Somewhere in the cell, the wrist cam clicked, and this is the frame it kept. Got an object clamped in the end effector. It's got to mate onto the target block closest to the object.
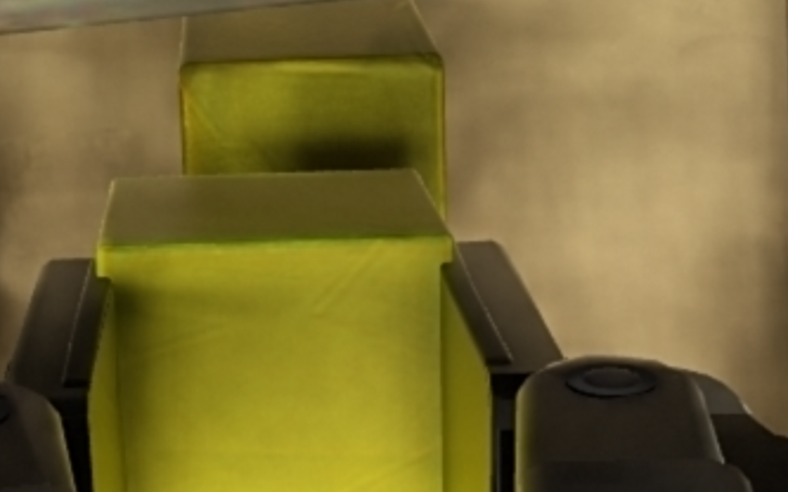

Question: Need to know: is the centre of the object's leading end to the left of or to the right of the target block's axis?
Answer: left

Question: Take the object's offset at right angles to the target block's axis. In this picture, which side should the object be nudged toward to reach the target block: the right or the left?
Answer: It should be nudged toward the right.

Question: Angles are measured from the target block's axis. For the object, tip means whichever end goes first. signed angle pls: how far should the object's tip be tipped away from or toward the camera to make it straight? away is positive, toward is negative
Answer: -4°

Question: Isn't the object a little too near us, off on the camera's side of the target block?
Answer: No
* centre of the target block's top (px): (315, 187)
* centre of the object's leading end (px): (268, 318)
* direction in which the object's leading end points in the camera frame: [-0.07, -0.18, 0.98]
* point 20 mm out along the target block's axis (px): (324, 244)
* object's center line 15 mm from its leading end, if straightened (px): (271, 376)
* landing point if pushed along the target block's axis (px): (263, 229)
